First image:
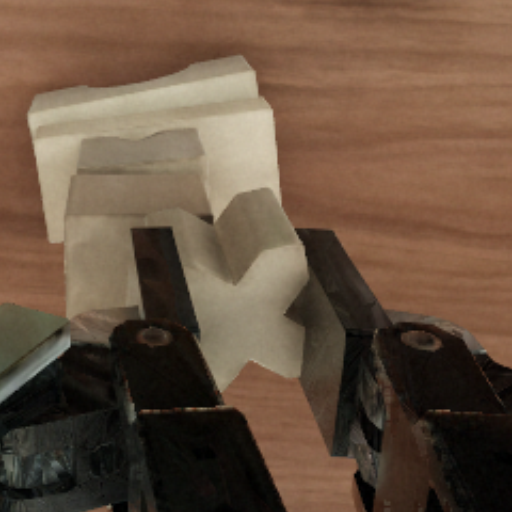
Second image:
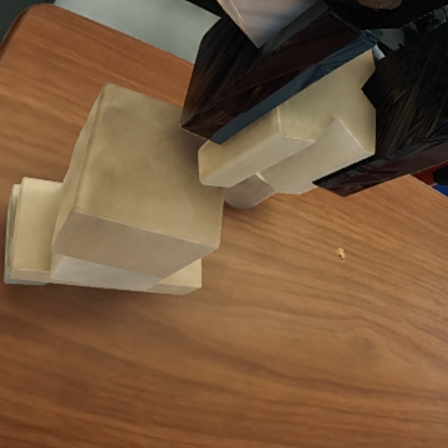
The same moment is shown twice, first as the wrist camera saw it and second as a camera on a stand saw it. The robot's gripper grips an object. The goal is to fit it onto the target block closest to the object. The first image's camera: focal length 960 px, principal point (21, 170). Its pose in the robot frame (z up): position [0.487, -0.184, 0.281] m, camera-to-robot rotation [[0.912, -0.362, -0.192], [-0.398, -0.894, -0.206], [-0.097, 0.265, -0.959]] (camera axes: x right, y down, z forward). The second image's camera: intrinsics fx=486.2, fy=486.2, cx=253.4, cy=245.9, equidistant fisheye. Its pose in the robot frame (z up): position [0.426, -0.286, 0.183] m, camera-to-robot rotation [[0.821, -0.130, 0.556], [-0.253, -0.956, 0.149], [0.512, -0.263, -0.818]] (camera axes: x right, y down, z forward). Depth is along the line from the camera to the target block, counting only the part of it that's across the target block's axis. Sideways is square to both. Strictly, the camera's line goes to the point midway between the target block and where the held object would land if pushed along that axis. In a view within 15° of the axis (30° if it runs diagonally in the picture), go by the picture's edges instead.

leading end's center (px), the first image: (219, 257)
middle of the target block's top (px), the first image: (138, 284)
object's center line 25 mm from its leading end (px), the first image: (242, 323)
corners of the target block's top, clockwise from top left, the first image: (62, 214), (215, 214), (213, 352), (66, 350)
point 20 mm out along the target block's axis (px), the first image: (141, 327)
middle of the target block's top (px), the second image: (160, 161)
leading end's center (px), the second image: (248, 133)
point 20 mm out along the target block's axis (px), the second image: (205, 110)
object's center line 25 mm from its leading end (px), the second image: (332, 79)
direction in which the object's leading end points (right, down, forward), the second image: [-0.55, 0.18, 0.82]
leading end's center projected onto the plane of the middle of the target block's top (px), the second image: (231, 148)
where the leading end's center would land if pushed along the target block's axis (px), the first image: (215, 244)

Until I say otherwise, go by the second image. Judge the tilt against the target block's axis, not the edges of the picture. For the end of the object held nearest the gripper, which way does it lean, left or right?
right

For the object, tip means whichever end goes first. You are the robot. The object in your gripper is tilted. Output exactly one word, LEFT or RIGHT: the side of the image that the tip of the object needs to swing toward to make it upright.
RIGHT

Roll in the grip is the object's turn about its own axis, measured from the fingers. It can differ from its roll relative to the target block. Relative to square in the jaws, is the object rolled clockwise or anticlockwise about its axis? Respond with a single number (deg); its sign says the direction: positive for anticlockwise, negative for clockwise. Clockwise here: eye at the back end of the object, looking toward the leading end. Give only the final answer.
14.6

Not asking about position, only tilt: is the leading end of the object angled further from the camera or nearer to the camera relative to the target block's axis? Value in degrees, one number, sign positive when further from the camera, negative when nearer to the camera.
2.3

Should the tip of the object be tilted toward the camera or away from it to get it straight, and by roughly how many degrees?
Toward the camera, 2.3°

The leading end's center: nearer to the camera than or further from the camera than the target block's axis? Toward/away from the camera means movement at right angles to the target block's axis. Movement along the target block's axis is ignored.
further

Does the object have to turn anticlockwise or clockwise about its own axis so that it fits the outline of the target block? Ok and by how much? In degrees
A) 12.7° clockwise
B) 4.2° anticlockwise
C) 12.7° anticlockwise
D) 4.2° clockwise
A

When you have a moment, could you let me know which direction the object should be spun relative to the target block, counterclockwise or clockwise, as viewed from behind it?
Clockwise
